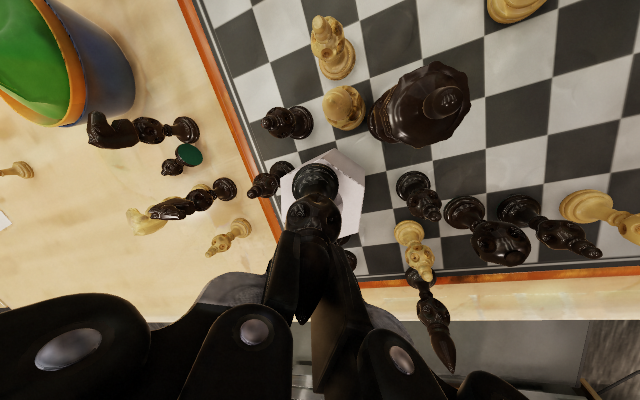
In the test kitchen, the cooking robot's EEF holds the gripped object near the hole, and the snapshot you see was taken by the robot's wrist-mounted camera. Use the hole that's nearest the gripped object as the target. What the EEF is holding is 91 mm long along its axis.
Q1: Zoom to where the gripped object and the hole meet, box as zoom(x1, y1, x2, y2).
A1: zoom(90, 0, 420, 330)
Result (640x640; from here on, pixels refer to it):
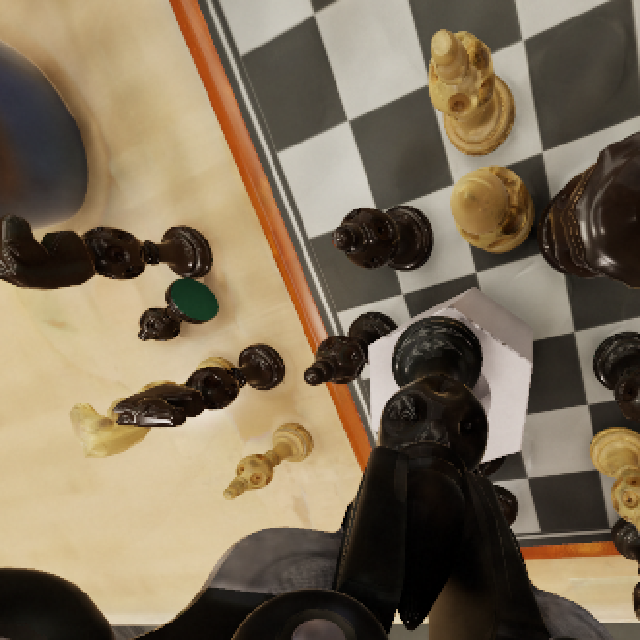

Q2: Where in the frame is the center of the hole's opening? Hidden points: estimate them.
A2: (445, 399)

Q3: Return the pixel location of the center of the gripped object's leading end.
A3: (438, 358)

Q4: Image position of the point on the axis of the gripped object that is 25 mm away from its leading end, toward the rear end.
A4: (435, 392)

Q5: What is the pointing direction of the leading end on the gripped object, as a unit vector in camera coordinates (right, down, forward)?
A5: [0.01, -0.47, 0.89]

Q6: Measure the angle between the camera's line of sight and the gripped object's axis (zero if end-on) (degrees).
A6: 23.2

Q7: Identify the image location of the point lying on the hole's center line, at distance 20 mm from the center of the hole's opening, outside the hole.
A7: (432, 422)

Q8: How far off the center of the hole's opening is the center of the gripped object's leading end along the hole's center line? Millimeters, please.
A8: 4.9 mm

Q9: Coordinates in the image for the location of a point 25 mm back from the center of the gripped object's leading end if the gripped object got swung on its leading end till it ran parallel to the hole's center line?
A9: (418, 383)

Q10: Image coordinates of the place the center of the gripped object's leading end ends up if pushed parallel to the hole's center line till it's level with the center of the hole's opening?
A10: (441, 354)

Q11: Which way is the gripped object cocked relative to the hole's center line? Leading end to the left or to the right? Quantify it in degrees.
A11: 11.4 deg left

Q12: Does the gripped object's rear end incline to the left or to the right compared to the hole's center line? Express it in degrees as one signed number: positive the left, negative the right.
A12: -11.4

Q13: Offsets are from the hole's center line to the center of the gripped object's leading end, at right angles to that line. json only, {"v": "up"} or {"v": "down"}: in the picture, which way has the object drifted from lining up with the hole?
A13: {"v": "up"}

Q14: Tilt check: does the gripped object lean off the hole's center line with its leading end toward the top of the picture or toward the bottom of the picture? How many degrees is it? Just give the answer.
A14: 5.9 deg up

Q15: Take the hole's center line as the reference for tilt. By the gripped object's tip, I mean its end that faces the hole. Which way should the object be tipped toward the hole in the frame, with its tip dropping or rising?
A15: dropping
